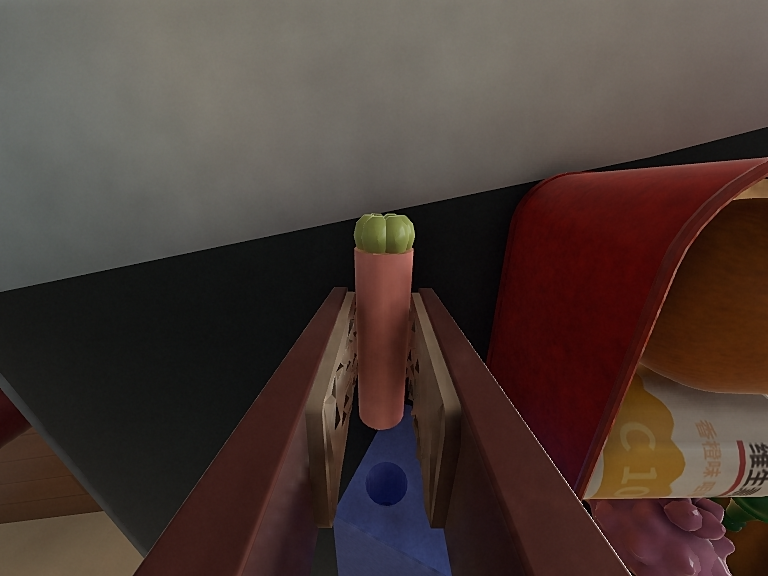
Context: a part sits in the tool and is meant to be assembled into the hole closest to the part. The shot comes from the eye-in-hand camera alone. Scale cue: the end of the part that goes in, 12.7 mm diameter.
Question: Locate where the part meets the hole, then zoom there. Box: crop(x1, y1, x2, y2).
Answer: crop(240, 210, 560, 530)
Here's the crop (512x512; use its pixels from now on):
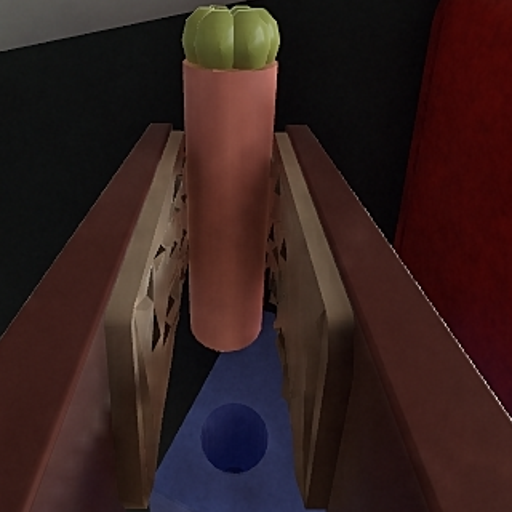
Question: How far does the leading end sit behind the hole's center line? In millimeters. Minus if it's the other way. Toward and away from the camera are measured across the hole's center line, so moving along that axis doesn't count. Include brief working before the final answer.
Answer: Leading end at (226, 328), hole at (234, 435)
Gap along the axis ≈ 31.0 mm
Pushed straight in, it lands at (225, 445)
Its miss has a component of 9.6 px toward the viewer
Scale that way ≈ 5.1 px/mm
Offset = 9.6 / 5.1 = 1.9 mm
=> -1.9
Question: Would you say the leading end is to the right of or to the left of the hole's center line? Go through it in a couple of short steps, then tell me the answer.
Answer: Leading end at (226, 328), hole at (234, 435)
Gap along the axis ≈ 31.0 mm
Pushed straight in, it lands at (225, 445)
Its miss has a component of 8.4 px to the left
Scale that way ≈ 4.85 px/mm
Offset = 8.4 / 4.85 = 1.7 mm
=> Left
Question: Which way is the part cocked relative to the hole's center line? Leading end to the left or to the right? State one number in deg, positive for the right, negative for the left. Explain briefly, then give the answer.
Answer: Leading end at (226, 328)
50 mm back along its center line: (230, 47)
If it were straight, that would be at (226, 47)
The difference has a component of 4.5 px to the right
At about 7.28 px/mm, that's 4.5 / 7.28 = 0.6 mm
Its back end leans asin(0.6 / 50) = 1° that way, so its leading end points to the left
=> -1
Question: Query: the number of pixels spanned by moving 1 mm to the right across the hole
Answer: 4.8
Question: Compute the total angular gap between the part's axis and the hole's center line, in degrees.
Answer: 1°
